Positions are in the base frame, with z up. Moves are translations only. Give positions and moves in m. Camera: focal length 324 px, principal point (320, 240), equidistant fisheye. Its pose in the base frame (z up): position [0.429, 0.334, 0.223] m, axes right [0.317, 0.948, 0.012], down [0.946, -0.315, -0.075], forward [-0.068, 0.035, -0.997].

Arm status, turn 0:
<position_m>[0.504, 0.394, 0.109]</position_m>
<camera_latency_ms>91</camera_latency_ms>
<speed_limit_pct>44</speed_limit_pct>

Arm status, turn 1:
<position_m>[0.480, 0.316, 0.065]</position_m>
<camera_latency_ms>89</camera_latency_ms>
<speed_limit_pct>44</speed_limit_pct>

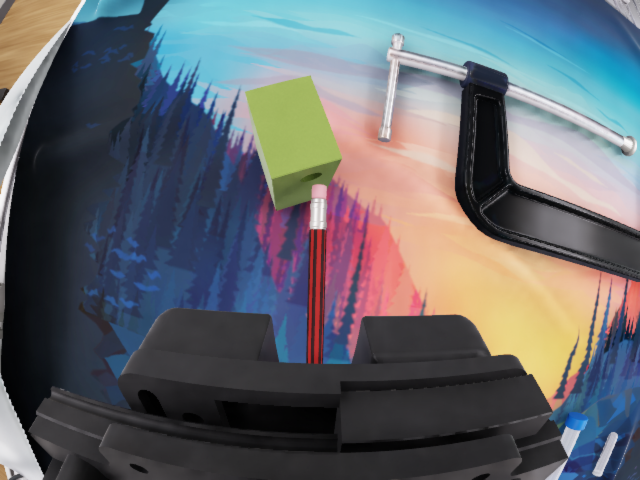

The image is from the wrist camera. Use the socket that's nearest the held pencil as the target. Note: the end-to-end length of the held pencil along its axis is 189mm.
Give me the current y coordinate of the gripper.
0.316

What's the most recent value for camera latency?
89 ms

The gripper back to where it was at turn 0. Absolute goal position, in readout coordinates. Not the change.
[0.504, 0.394, 0.109]
